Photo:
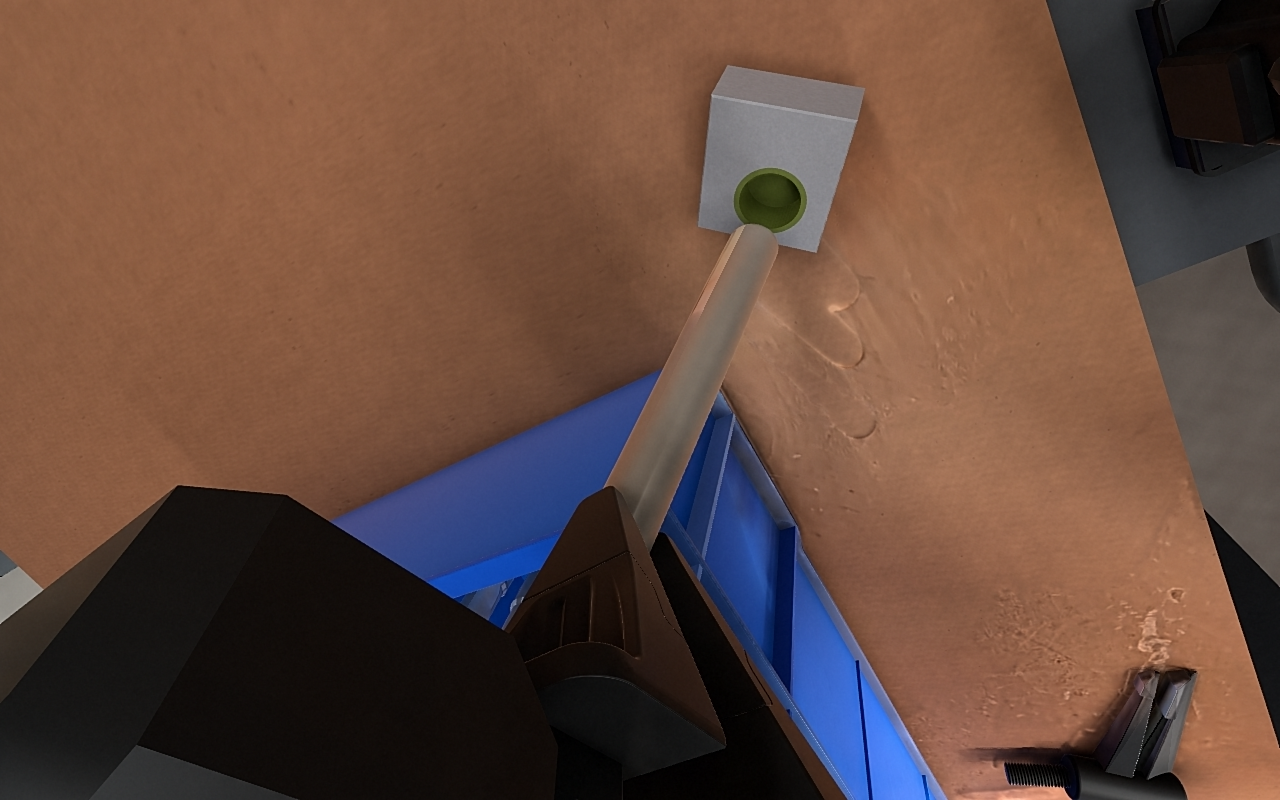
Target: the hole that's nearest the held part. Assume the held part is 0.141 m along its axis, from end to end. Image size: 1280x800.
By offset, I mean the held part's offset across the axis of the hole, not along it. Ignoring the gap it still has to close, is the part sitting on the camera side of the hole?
No
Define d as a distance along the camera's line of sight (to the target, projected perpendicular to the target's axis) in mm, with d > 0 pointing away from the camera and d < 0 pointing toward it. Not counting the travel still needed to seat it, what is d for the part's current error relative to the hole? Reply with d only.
2
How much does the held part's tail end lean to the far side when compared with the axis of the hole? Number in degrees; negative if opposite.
+5
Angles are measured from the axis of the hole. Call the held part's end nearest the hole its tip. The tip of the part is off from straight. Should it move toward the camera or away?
away
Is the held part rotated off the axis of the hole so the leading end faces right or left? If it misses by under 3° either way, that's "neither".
right
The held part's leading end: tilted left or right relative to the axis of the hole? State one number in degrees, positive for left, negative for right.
-4
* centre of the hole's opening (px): (769, 202)
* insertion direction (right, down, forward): [0.32, -0.75, 0.58]
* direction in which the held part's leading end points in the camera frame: [0.39, -0.77, 0.50]
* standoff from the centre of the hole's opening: 23 mm
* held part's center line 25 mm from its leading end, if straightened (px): (739, 286)
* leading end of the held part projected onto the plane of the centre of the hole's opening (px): (767, 205)
